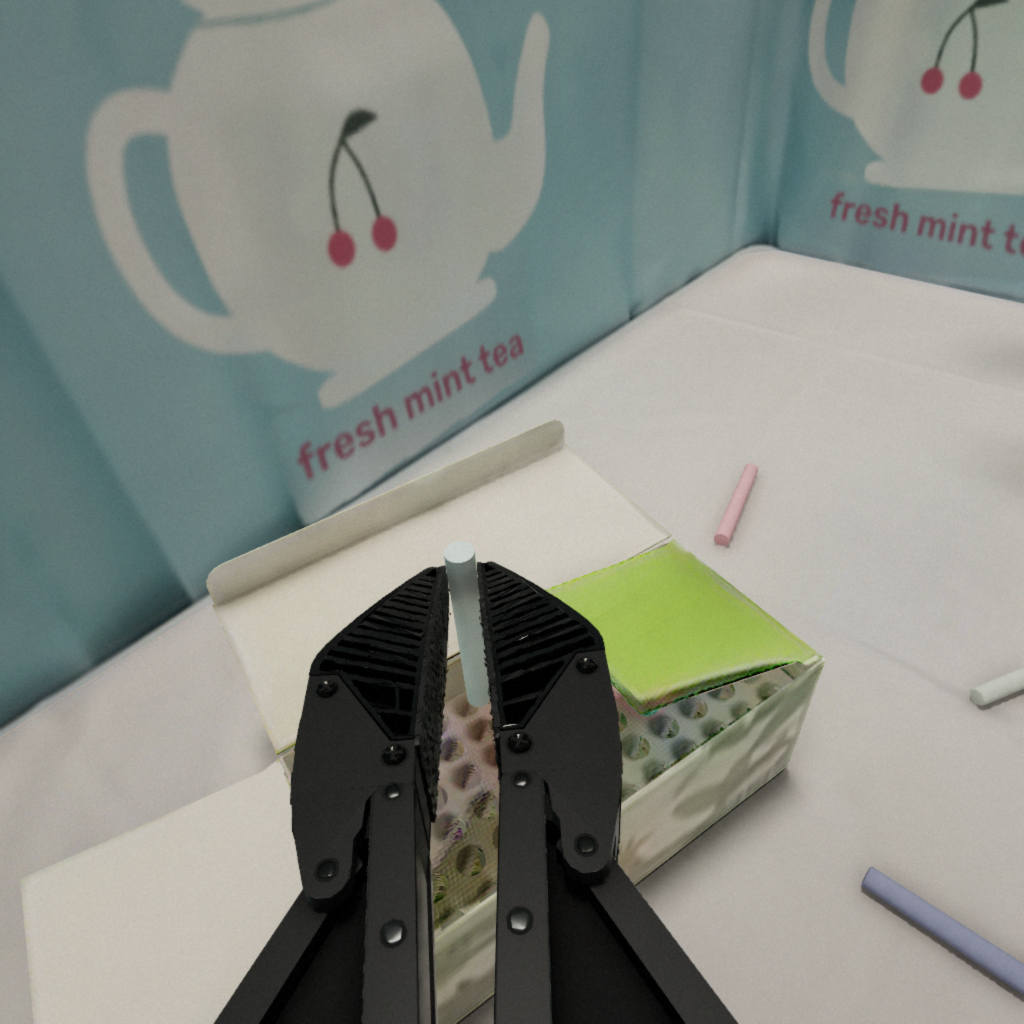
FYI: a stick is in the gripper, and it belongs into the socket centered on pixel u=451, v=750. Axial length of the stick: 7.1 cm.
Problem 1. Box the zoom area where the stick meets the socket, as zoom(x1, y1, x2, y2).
zoom(410, 650, 560, 800)
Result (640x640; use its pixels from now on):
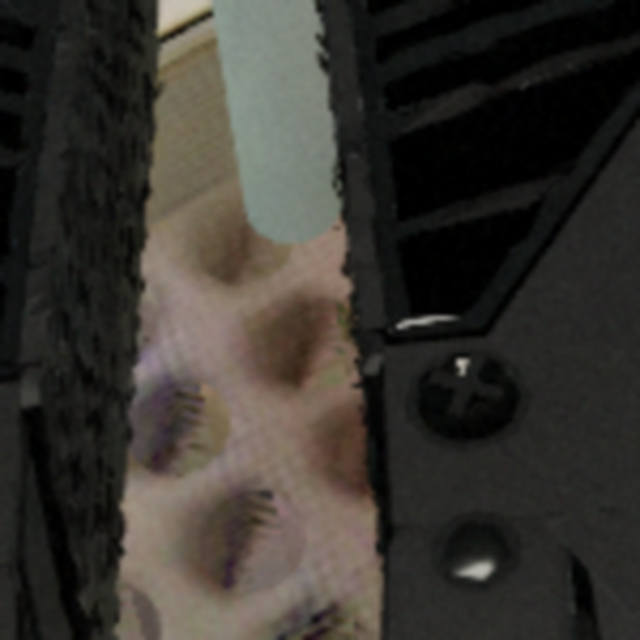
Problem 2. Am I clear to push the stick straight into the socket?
No. Move the stick 0.0130 m left and 0.0032 m to the near side. Then push it straight in.
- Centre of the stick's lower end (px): (294, 204)
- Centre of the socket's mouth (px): (179, 427)
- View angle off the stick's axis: 34°
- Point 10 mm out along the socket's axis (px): (163, 363)
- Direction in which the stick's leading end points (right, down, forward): [0.05, 0.75, 0.66]
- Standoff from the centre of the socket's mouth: 0.0224 m
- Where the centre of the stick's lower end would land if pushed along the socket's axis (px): (322, 356)
